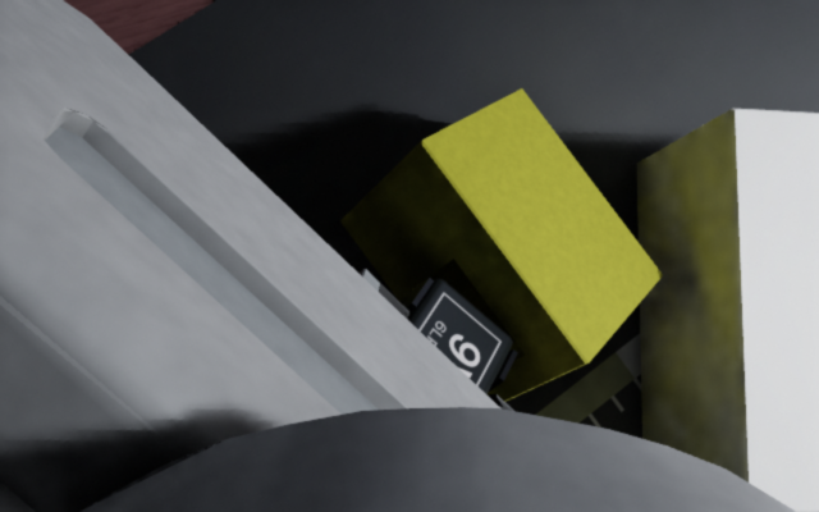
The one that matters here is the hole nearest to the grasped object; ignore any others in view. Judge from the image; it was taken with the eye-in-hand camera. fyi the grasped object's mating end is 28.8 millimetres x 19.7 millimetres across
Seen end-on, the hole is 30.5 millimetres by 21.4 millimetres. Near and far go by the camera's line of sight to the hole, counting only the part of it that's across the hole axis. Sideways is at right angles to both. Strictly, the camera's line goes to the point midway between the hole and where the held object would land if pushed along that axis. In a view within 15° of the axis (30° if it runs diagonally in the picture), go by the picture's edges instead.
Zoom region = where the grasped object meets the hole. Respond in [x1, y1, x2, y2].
[360, 150, 610, 400]
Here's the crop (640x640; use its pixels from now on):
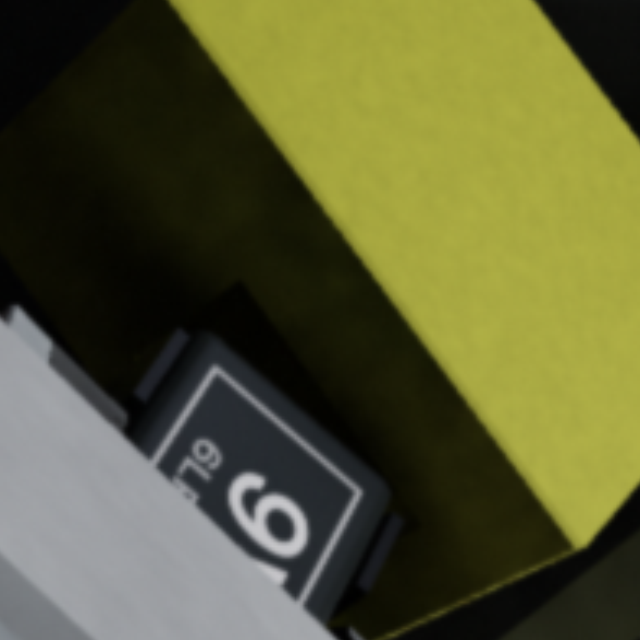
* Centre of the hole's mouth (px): x=267, y=442
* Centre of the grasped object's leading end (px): x=254, y=439
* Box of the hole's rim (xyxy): [125, 279, 422, 593]
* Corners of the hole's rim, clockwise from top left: x=125, y=364, x=240, y=279, x=422, y=526, x=293, y=593
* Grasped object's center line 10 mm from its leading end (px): x=214, y=505
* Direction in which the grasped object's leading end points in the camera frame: [0.44, -0.58, 0.69]
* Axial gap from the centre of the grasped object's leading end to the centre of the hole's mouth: 4.1 mm
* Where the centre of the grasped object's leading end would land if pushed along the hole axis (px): x=276, y=420

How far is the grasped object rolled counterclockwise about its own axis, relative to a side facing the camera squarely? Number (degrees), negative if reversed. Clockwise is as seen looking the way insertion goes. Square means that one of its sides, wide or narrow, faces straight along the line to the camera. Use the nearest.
-13.4

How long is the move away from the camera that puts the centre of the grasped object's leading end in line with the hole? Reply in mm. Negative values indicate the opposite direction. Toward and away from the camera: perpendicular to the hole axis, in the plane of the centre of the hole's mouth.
3.0

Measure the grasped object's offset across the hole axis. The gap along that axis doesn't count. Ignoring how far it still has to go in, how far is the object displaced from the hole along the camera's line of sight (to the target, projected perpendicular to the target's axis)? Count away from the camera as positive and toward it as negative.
-3.0 mm

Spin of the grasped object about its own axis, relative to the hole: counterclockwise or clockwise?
Counterclockwise

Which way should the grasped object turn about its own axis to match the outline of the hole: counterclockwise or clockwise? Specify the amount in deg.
Clockwise, 4.6 degrees

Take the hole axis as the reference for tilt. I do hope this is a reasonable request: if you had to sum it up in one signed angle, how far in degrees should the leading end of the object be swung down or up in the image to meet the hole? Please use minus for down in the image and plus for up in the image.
-13.4°

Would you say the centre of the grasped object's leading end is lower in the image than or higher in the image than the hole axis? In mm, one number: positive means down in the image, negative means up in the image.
-1.1

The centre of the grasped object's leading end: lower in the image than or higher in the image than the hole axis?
Higher
